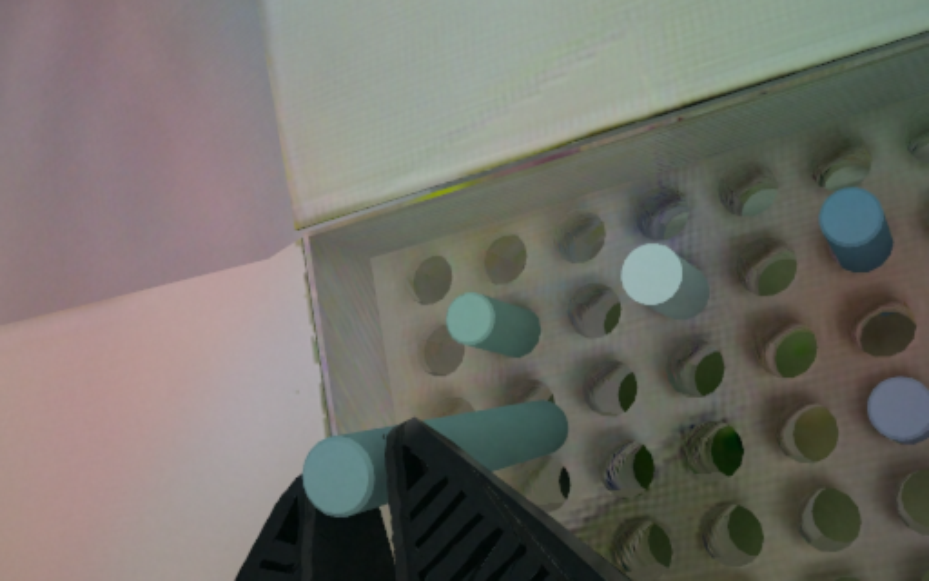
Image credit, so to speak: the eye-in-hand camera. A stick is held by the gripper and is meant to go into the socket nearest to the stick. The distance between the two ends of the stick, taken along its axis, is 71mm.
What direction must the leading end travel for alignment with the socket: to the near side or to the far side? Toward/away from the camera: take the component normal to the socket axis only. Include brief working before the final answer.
Leading end at [542, 427], socket at [529, 406]
Gap along the axis ≈ 0.7 mm
Pushed straight in, it lands at [543, 427]
Its miss has a component of 16.4 px to the near side
Scale that way ≈ 5.92 px/mm
Offset = 16.4 / 5.92 = 2.8 mm
Answer: Far side
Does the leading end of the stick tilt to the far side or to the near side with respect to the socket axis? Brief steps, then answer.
Leading end at [542, 427]
50 mm back along its center line: [418, 457]
If it were straight, that would be at [394, 415]
The difference has a component of 26.5 px to the near side
At about 7.72 px/mm, that's 26.5 / 7.72 = 3.4 mm
Its rear end leans asin(3.4 / 50) = 4° that way, so its leading end points to the far side
Answer: Far side
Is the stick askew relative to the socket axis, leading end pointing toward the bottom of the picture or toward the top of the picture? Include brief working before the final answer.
Leading end at [542, 427]
50 mm back along its center line: [418, 457]
If it were straight, that would be at [394, 415]
The difference has a component of 38.4 px toward the bottom of the picture
At about 8.74 px/mm, that's 38.4 / 8.74 = 4.4 mm
Its rear end leans asin(4.4 / 50) = 5° that way, so its leading end points toward the top of the picture
Answer: Up
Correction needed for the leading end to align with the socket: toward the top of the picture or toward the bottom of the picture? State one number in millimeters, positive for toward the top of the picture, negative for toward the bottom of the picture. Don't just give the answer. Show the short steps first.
Leading end at [542, 427], socket at [529, 406]
Gap along the axis ≈ 0.7 mm
Pushed straight in, it lands at [543, 427]
Its miss has a component of 19.6 px toward the bottom of the picture
Scale that way ≈ 6.34 px/mm
Offset = 19.6 / 6.34 = 3.1 mm
Answer: +3.1
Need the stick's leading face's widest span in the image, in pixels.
55
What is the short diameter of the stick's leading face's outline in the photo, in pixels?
51
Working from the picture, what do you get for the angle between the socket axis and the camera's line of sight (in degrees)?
21
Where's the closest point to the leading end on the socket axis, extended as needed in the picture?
[527, 406]
